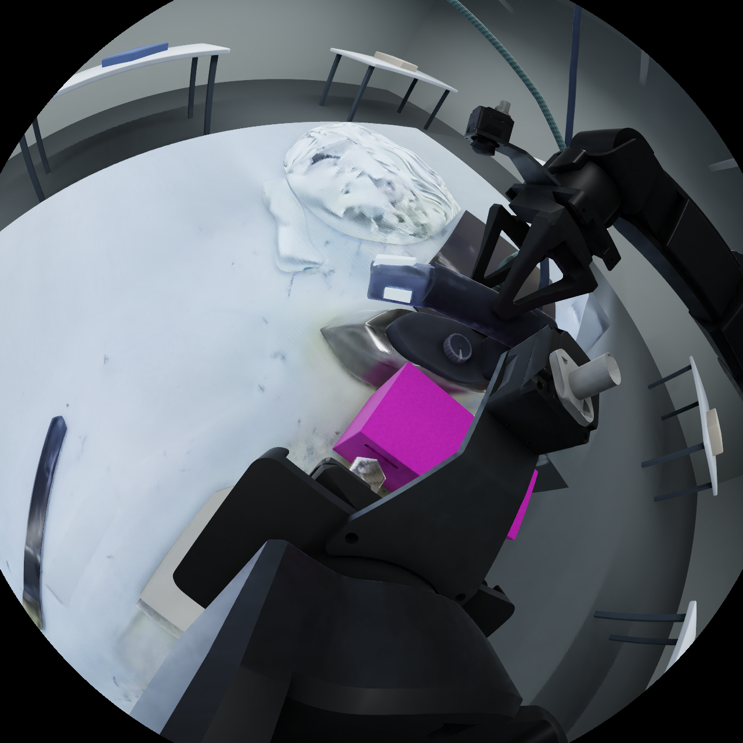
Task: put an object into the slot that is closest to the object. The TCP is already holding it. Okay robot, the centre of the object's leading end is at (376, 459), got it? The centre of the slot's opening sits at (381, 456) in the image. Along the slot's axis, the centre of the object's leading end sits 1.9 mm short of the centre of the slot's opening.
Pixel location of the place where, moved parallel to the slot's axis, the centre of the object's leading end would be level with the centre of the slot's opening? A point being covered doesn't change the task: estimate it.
(378, 457)

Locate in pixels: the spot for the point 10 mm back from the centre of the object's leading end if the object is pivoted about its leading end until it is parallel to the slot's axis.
(368, 471)

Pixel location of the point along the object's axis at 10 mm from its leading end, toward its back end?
(368, 471)

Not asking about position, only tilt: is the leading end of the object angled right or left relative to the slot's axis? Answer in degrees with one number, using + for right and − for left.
-1

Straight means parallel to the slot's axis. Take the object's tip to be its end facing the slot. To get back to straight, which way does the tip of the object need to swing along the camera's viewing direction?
Toward the camera
